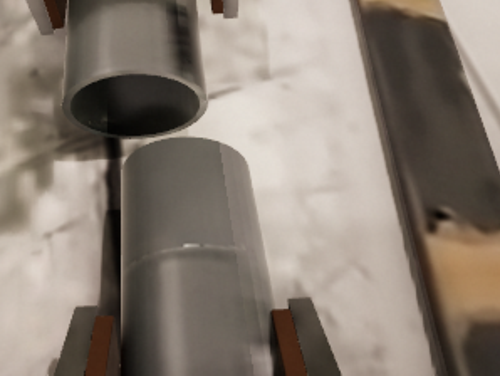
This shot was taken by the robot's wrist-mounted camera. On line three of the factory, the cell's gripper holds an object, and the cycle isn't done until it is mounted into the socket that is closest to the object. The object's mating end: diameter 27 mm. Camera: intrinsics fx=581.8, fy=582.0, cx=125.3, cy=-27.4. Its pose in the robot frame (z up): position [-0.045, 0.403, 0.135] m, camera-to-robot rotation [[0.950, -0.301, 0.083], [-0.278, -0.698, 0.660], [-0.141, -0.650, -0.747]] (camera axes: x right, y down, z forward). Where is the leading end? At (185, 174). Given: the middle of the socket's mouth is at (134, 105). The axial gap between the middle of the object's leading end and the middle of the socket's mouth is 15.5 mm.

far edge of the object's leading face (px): (185, 208)
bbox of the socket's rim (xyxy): [70, 72, 200, 133]
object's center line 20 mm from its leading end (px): (191, 272)
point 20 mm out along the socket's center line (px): (137, 195)
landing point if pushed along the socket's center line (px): (179, 107)
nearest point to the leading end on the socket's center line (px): (136, 173)
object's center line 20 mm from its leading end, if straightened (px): (193, 279)
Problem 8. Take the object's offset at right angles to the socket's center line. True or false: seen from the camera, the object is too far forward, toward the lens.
False
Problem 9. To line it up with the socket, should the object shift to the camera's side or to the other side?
the camera's side
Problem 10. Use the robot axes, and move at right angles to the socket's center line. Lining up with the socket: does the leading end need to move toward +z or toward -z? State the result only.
+z
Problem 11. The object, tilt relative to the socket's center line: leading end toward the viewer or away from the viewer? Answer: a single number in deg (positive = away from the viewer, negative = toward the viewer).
11
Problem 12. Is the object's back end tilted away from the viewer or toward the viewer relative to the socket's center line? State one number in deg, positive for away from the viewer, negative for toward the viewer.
-11
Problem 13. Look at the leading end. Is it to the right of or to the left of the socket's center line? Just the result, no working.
right
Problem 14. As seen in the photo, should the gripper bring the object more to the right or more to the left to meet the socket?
It should bring it more to the left.
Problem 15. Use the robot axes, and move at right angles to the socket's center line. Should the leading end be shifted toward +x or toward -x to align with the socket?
-x
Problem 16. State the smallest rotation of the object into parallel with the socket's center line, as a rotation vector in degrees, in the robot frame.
[11, -3, 1]
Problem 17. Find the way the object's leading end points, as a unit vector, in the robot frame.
[0.28, 0.94, -0.18]
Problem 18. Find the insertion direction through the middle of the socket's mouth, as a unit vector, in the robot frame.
[0.27, 0.96, 0.02]
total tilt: 11°
